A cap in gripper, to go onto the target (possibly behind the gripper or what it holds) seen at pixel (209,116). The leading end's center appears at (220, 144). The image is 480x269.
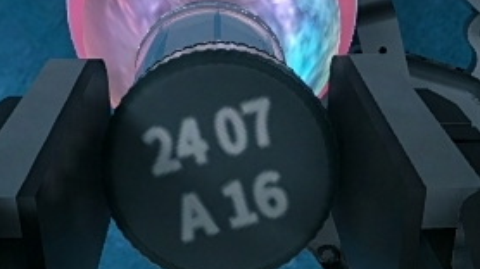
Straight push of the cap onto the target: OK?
Not yet. Swing the cap's rear end 18° away from the viewer, pivoting on its leading end. Move the cap 2 mm to the left and 2 mm toward the viewer. Then slide it straight on.
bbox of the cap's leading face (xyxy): [116, 40, 323, 244]
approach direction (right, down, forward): [-0.02, -0.44, 0.90]
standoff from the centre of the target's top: 6 mm
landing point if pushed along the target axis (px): (219, 127)
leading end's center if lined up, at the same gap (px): (209, 132)
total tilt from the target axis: 18°
